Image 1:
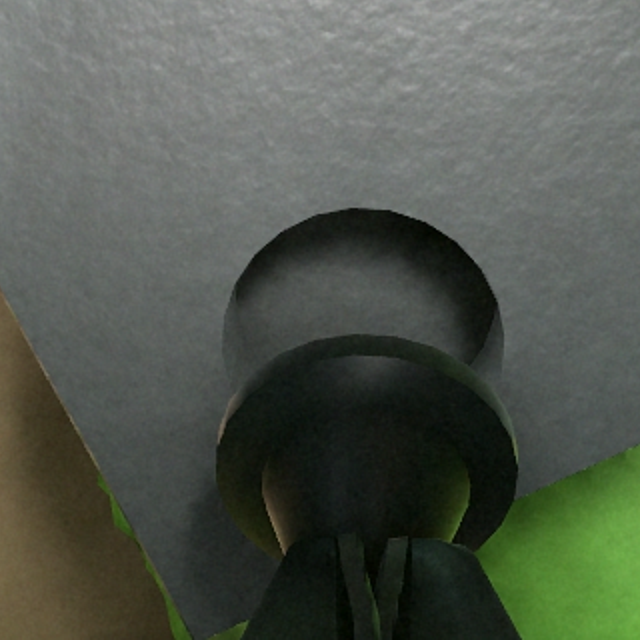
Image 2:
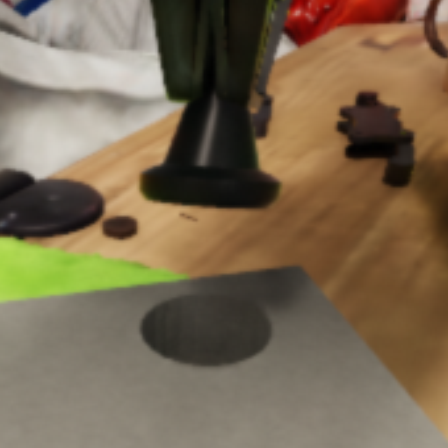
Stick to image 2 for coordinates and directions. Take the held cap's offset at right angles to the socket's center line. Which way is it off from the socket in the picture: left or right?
Left

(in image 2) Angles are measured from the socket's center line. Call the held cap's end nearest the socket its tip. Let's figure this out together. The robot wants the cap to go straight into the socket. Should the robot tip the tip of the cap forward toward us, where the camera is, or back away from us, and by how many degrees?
Back away from us, 19 degrees.

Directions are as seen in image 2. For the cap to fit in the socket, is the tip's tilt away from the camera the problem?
No

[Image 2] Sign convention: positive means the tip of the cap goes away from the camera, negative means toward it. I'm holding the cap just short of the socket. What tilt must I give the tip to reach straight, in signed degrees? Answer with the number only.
19

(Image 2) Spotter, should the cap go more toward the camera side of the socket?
No

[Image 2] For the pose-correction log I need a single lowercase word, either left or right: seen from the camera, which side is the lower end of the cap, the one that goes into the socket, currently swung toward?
left
